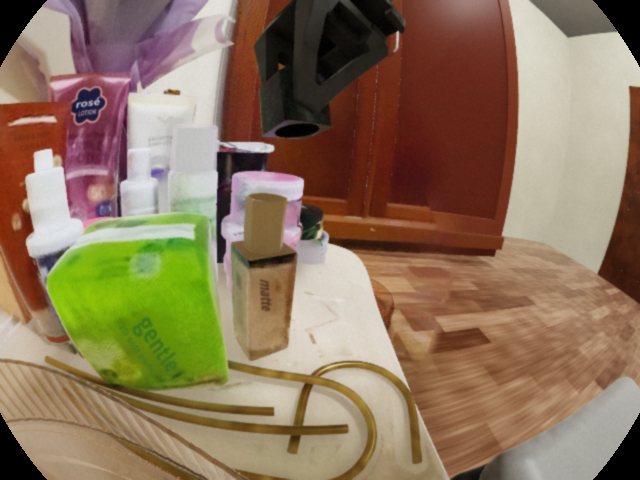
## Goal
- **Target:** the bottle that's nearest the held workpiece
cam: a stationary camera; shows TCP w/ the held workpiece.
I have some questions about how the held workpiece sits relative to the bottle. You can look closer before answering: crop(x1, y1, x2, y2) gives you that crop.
crop(160, 0, 380, 220)
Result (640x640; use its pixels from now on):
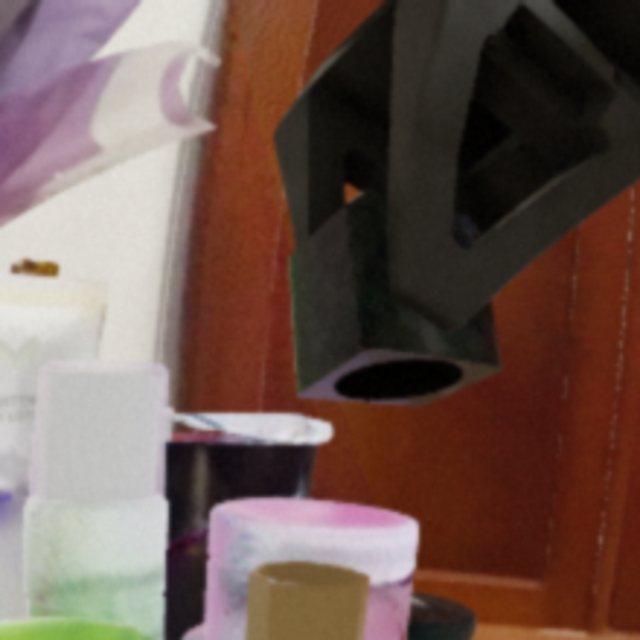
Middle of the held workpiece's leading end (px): (398, 381)
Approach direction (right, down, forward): [-0.14, 0.93, 0.35]
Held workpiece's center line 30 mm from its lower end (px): (384, 247)
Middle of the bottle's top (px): (310, 573)

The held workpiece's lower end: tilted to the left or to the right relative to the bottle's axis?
Right

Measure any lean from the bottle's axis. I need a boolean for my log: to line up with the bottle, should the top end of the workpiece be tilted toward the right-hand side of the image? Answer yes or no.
yes
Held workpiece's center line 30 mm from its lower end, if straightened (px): (419, 234)

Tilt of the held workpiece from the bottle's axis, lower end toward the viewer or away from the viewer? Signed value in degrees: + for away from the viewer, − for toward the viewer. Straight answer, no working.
-15.4
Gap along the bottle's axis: 38 mm

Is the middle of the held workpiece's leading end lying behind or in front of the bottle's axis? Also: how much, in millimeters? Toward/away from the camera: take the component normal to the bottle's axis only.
Hard to tell from this view: probably between 4 mm behind and 16 mm behind. A closer look or another angle would help.
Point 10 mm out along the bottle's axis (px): (314, 522)
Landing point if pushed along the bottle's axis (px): (375, 572)
